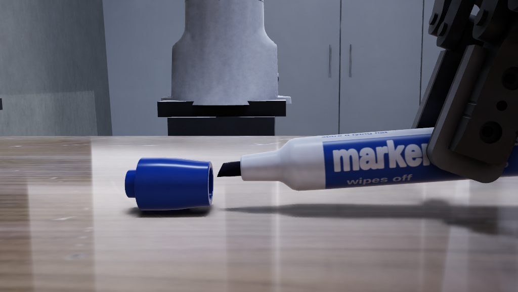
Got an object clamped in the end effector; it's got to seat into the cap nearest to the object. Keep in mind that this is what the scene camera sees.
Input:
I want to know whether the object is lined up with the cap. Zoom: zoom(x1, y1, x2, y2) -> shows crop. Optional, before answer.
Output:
zoom(180, 100, 310, 230)
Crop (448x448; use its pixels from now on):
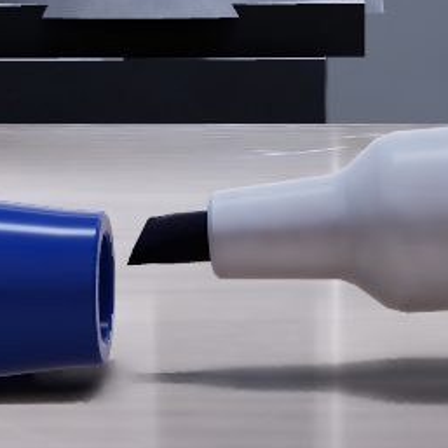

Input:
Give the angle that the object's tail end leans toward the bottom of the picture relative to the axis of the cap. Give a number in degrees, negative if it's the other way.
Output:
-4

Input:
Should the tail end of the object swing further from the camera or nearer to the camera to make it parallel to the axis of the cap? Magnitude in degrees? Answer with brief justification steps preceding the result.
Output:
If it were straight, the object would be seen about 83° from end-on
It's seen about 81° from end-on
Its tail end leans 83 - 81 = 2° nearer to the camera, so its leading end points further from the camera
Answer: further, 2°

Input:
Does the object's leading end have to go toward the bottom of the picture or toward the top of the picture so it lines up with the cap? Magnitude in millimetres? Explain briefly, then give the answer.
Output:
Leading end at (126, 250), cap at (105, 288)
Gap along the axis ≈ 1.9 mm
Pushed straight in, it lands at (107, 250)
Its miss has a component of 38.0 px toward the top of the picture
Scale that way ≈ 10.09 px/mm
Offset = 38.0 / 10.09 = 3.8 mm
Answer: down, 3.8 mm
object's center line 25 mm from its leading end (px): (377, 232)
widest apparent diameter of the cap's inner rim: 108 px
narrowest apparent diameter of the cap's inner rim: 14 px
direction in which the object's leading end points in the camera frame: [-1.00, 0.07, 0.07]
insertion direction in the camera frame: [-1.00, 0.00, 0.03]
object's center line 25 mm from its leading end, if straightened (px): (378, 249)
